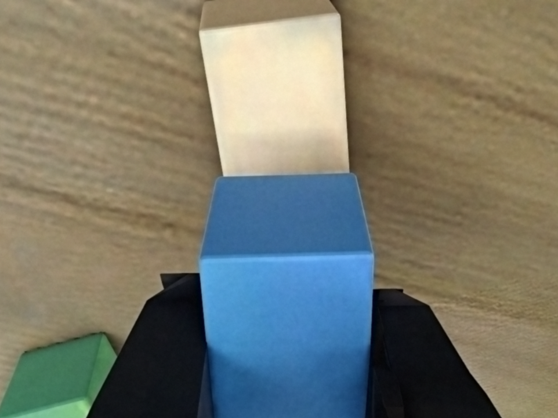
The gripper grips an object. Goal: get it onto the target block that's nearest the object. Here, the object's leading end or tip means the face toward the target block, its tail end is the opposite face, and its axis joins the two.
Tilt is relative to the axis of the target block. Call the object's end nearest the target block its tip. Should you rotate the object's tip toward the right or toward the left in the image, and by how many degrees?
Toward the left, 5°

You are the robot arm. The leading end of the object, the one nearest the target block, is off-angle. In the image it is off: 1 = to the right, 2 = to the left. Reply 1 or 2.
1

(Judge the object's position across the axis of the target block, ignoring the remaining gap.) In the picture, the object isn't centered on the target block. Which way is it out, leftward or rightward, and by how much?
Leftward, 3.9 mm

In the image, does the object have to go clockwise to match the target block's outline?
No.

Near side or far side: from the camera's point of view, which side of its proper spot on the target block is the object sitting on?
Far side

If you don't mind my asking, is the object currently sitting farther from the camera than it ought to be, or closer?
farther
